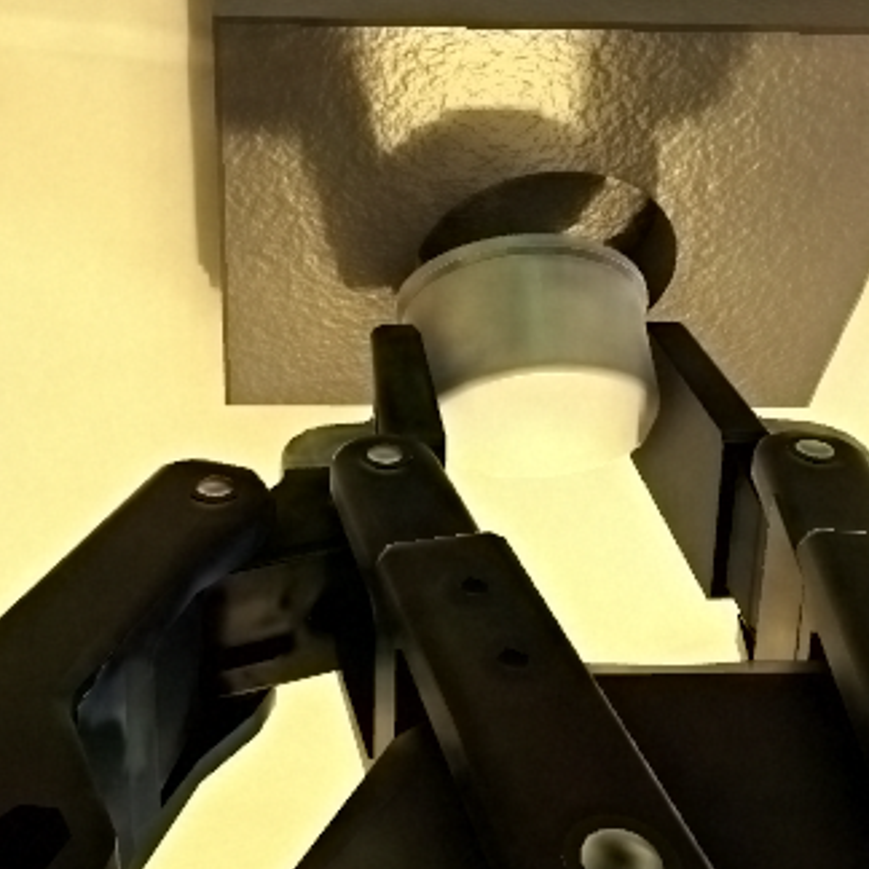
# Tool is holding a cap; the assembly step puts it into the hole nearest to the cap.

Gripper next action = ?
Tilt the cap's tail end 3.9° right and 11.1° to the near side, pivoting on its leading end. Shift the cap 5.1 mm right. Then push it straight in.
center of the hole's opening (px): (545, 270)
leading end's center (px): (518, 304)
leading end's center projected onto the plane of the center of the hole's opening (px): (512, 275)
